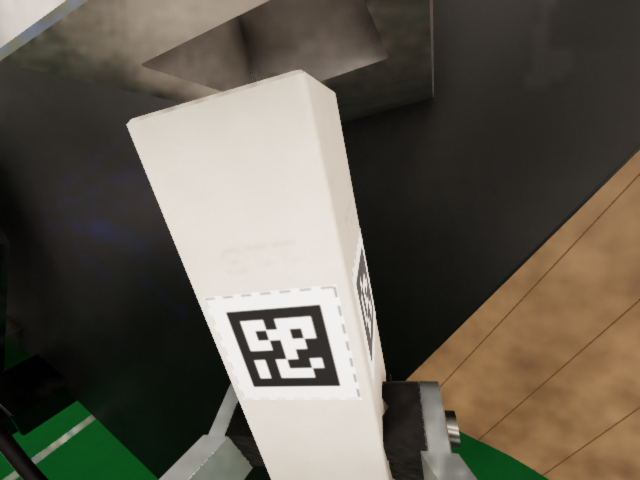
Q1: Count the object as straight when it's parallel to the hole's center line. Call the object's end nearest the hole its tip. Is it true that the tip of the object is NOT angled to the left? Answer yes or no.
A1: no
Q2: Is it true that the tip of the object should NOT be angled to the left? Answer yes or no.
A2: yes
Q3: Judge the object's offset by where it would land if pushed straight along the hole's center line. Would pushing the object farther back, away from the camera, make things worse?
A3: Yes
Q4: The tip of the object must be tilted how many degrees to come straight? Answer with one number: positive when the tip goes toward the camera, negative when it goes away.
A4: -8°
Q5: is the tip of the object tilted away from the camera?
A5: no
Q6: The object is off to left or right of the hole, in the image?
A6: Left
